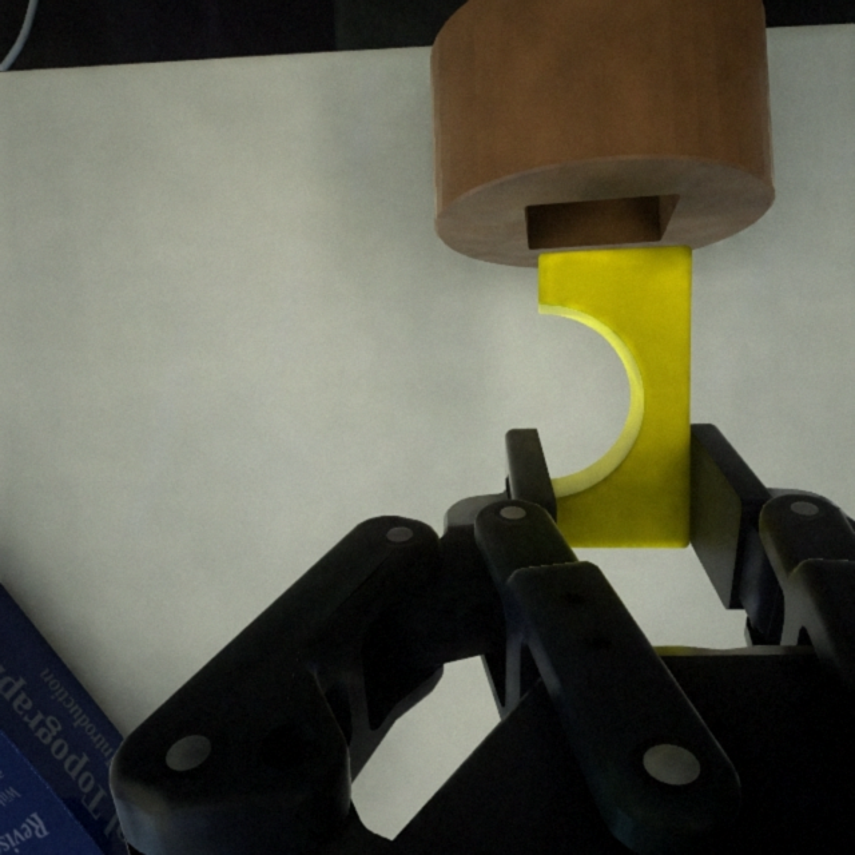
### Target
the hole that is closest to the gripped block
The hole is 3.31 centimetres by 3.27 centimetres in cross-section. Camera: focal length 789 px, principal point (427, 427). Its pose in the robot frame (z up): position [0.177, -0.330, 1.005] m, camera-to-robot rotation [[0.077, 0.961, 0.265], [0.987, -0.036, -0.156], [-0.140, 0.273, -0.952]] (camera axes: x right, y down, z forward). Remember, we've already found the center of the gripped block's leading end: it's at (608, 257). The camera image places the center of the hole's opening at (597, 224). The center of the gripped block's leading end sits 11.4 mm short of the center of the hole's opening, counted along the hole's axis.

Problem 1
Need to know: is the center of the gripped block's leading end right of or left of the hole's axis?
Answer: Right
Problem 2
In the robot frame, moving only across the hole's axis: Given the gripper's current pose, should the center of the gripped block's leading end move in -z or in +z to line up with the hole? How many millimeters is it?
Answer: -z, 12.0 mm
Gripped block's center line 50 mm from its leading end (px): (610, 489)
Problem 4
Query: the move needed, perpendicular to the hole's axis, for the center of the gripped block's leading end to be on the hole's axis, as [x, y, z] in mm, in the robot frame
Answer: [4.3, -1.0, -12.0]
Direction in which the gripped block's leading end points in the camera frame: [-0.03, -1.00, -0.08]
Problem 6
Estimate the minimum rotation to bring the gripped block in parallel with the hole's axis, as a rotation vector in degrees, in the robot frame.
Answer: [0, -8, 1]
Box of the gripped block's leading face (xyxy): [538, 243, 693, 268]
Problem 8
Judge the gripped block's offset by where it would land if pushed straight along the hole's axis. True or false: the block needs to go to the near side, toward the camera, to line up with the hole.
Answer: False
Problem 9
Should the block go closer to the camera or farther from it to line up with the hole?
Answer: Farther
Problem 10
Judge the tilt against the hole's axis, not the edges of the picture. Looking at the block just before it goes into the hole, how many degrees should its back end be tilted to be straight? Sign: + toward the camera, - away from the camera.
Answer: +8°
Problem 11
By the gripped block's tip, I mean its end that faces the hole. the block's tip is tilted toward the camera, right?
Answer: yes
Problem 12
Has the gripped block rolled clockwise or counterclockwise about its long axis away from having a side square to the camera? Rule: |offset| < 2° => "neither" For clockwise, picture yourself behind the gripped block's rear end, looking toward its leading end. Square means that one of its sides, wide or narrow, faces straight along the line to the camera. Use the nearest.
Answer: Clockwise
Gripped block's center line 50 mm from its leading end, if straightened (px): (617, 491)
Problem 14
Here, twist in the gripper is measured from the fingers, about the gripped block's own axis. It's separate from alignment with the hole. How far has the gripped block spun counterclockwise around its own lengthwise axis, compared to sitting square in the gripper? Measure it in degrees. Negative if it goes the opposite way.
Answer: 6
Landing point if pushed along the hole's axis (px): (605, 205)
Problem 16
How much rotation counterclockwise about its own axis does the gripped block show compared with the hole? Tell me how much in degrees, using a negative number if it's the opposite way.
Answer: -1
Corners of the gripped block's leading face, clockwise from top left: (538, 251), (693, 243), (668, 263), (538, 268)
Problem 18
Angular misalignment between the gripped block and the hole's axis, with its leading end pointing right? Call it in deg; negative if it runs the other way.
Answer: 2
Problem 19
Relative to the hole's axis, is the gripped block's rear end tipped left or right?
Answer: Left
